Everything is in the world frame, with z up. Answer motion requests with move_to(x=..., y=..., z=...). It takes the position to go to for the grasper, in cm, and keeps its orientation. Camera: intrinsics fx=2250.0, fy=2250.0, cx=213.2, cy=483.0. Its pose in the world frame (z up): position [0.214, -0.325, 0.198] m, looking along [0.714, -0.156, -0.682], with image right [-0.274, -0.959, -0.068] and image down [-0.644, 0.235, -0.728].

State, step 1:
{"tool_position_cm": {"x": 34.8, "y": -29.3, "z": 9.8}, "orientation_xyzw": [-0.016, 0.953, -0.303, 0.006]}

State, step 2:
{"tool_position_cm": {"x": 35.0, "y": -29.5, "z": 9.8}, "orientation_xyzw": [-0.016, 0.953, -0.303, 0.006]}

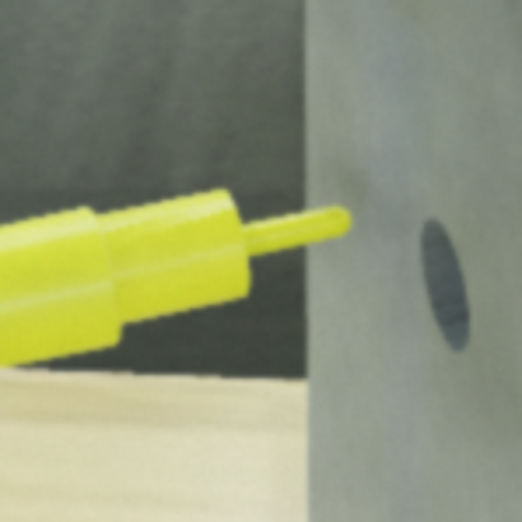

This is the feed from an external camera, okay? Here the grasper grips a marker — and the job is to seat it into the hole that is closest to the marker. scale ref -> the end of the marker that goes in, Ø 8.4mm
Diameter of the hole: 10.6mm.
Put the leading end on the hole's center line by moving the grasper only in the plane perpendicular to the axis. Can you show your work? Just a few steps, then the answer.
Now at {"x": 35.0, "y": -29.5, "z": 9.8}
Move by {"x": -0.9, "y": 0.0, "z": -0.2}
x: 35.0 - 0.9 = 34.1
y: -29.5 + 0.0 = -29.5
z: 9.8 - 0.2 = 9.6
Answer: move_to(x=34.1, y=-29.5, z=9.6)

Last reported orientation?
[-0.016, 0.953, -0.303, 0.006]

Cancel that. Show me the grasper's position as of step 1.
{"x": 34.8, "y": -29.3, "z": 9.8}
